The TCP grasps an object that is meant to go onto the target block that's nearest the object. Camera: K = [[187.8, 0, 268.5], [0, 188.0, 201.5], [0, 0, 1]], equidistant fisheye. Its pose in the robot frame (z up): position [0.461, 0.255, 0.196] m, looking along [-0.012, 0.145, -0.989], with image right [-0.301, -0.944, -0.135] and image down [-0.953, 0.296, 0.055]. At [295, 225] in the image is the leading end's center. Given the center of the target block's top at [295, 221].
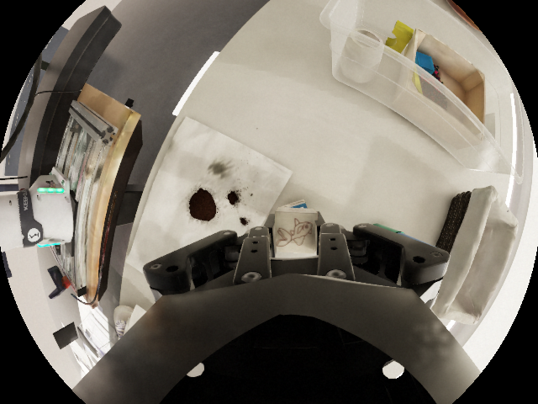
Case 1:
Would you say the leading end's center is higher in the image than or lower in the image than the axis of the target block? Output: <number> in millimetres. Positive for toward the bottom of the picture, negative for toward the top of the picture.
-0.2
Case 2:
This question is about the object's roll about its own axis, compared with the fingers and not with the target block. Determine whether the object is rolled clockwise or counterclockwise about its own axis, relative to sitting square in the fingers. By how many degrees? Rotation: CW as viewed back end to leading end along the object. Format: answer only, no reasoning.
6 degrees clockwise
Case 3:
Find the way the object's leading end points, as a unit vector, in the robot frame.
[0.02, 0.00, -1.00]
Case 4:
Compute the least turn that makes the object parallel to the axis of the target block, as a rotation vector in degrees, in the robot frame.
[0, 1, 0]
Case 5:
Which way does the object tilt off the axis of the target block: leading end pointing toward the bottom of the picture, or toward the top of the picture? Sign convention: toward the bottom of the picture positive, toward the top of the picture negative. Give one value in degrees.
-1
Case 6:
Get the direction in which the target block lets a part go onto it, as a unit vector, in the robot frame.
[0.00, 0.00, -1.00]
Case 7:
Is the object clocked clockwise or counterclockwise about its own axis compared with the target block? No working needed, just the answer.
Clockwise
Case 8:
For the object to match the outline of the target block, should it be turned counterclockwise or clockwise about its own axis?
Counterclockwise
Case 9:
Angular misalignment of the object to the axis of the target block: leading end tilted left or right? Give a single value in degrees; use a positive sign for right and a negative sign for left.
0
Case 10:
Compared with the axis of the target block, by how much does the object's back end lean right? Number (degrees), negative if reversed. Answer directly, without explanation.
0
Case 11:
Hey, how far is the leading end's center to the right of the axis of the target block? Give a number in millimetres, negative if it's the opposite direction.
0.0
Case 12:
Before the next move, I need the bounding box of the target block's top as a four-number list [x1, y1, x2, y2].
[275, 202, 314, 240]
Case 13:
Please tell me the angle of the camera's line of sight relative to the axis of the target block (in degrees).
9
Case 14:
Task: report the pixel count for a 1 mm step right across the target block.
1.1
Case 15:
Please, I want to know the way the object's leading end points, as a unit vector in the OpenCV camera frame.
[0.13, -0.08, 0.99]
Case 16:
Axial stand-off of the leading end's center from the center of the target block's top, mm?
Unclear from nearly end-on: about 14 to 33 mm. A look from the side would settle it.
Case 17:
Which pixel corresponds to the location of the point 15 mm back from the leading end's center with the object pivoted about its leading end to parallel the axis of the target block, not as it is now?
[295, 228]
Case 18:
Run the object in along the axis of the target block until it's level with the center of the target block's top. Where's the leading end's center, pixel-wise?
[295, 221]
